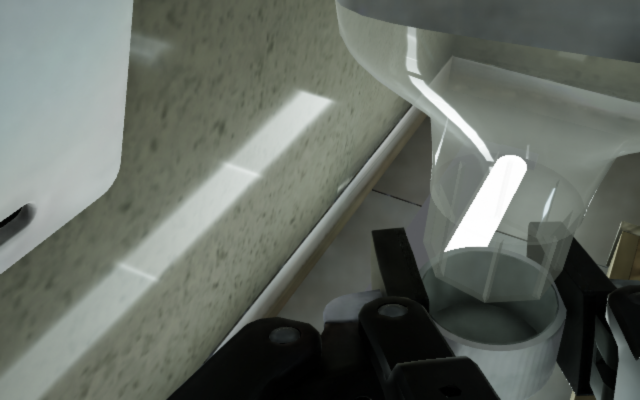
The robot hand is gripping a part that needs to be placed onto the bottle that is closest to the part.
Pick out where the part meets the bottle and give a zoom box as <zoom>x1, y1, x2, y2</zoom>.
<zoom>380, 110, 640, 370</zoom>
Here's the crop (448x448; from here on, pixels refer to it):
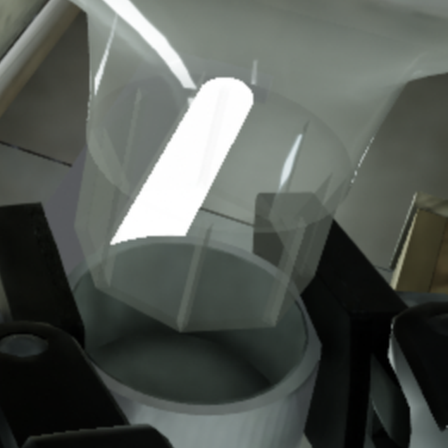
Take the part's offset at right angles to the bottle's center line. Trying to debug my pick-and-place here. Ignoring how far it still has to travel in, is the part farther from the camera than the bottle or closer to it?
Farther
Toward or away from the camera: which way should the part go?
Toward the camera
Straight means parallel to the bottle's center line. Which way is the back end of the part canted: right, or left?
It's canted right.
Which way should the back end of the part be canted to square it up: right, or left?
It should be canted left.
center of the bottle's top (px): (191, 251)
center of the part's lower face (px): (186, 317)
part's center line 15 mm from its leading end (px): (174, 408)
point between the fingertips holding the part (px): (145, 263)
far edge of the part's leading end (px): (206, 237)
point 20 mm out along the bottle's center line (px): (159, 381)
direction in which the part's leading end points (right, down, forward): [-0.03, -0.81, -0.59]
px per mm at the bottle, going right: 9.7
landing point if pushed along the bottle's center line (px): (210, 222)
